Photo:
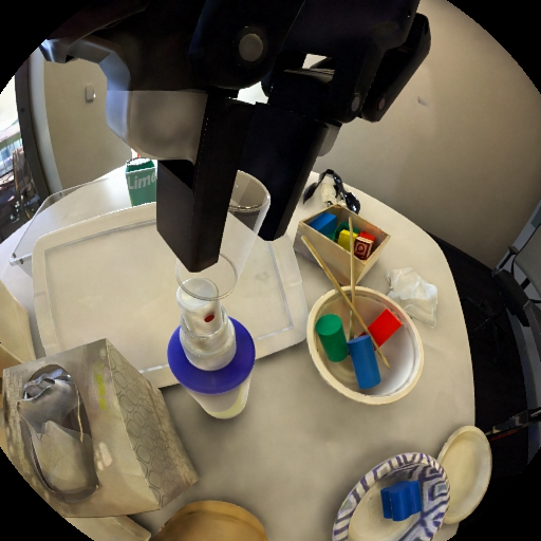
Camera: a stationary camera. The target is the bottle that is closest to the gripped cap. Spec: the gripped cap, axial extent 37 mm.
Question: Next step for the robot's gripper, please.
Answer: Tilt the gripped cap's top 12° left and 8° away from the camera, pivoting on its lower end. Shift the gripped cap 4.6 mm left and 4.0 mm toward the camera. Then guide it straight on.
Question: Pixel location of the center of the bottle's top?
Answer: [197, 292]
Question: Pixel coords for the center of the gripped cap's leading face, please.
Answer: [207, 273]
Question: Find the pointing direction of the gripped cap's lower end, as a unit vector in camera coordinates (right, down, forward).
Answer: [-0.37, 0.60, 0.71]
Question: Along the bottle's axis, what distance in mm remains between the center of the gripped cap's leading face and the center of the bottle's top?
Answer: 5.0 mm
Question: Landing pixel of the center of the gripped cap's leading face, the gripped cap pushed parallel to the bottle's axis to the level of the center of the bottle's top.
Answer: [208, 282]
